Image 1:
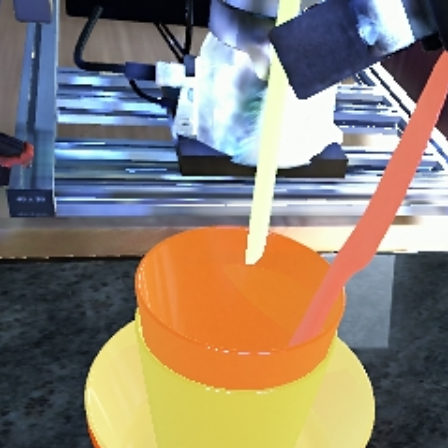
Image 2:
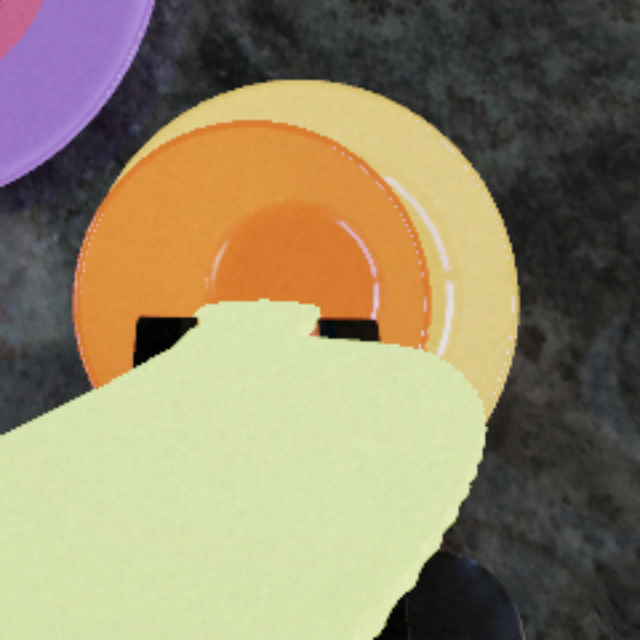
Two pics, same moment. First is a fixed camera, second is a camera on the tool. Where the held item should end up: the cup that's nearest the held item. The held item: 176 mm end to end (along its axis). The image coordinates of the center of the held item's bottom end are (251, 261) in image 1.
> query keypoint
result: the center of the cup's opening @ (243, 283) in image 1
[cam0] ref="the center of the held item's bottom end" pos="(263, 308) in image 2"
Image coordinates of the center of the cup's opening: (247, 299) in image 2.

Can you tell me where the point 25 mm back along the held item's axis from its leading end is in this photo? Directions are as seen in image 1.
(259, 197)

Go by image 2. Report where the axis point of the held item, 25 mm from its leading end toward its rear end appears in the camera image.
(260, 314)

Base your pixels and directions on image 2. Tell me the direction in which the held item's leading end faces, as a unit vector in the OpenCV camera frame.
[-0.01, 0.13, 0.99]

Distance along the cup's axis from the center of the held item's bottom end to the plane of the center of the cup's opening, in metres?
0.0069 m

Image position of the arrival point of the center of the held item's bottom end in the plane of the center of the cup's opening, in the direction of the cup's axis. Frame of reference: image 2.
(268, 307)

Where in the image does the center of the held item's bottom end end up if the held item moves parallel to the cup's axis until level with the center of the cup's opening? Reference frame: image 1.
(250, 277)

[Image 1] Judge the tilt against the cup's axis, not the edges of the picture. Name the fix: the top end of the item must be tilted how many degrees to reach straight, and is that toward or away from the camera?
7 degrees toward the camera

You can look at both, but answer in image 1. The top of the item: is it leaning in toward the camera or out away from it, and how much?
Out away from the camera, 7 degrees

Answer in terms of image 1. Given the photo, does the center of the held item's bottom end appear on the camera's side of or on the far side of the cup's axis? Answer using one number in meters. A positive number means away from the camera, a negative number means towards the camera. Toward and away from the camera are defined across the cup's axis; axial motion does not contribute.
+0.0043

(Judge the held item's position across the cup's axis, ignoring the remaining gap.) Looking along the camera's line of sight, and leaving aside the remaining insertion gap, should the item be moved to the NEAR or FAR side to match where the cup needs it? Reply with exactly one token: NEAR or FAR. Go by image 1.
NEAR

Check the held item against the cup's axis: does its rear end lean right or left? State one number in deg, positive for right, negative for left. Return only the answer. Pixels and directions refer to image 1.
+1
